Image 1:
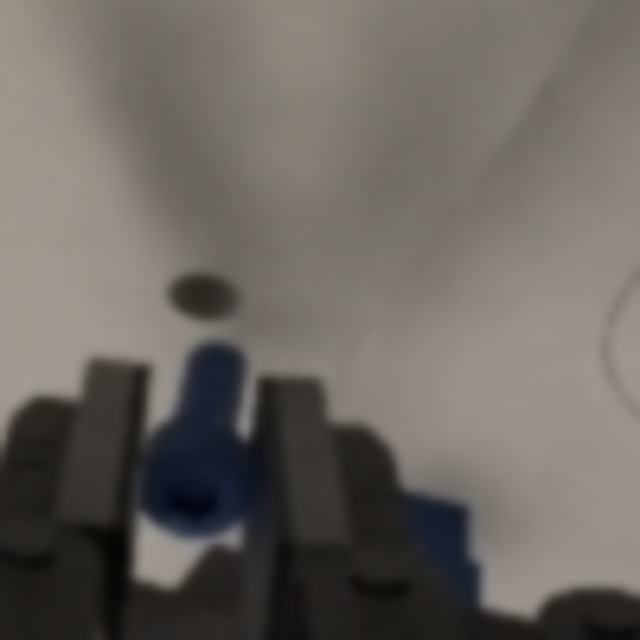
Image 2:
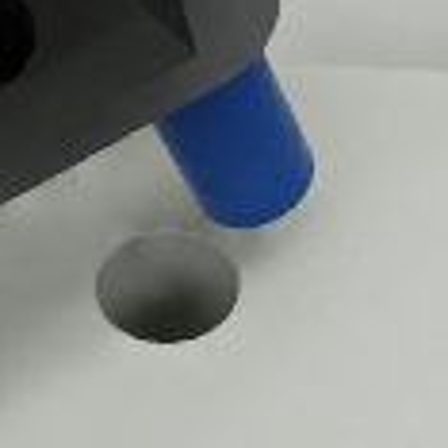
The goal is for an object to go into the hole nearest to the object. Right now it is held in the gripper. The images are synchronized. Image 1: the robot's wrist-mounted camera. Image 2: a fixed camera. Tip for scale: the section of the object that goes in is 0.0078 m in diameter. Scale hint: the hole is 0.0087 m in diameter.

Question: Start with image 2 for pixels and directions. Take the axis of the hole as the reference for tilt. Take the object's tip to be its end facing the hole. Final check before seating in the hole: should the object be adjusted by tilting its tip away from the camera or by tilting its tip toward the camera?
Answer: It should be adjusted by tilting its tip 5° toward the camera.
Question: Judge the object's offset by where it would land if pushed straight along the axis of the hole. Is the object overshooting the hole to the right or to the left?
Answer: right
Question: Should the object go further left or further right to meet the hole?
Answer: left
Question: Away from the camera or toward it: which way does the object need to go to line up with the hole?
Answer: toward
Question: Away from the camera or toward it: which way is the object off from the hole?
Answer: away
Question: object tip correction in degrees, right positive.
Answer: -19
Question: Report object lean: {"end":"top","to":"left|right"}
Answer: {"end":"top","to":"left"}
